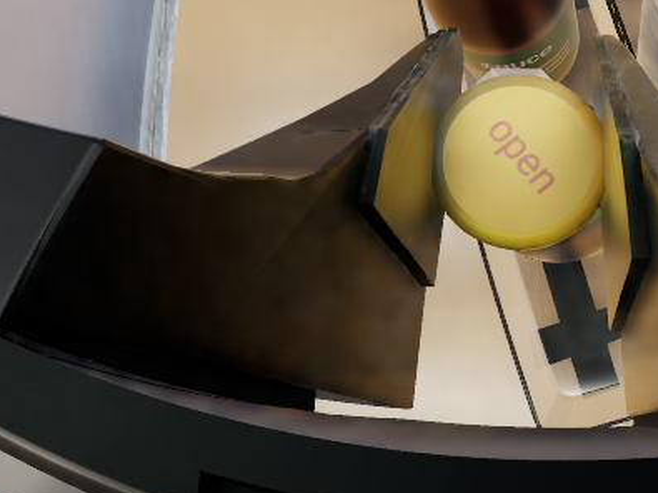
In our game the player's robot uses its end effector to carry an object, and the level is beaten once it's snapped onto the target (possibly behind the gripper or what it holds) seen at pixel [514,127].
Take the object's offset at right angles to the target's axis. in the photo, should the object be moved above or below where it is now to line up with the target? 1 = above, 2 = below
1
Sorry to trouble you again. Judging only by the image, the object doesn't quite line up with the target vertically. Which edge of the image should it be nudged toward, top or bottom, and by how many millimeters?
Top, 8.7 mm
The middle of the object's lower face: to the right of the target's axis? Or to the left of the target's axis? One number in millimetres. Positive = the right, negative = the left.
1.9
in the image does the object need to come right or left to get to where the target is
left
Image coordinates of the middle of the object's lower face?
(521, 168)
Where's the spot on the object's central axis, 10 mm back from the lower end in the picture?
(518, 160)
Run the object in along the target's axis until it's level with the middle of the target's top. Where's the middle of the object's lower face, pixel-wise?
(522, 169)
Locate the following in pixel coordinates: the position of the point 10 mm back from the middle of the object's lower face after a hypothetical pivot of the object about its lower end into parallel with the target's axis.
(513, 161)
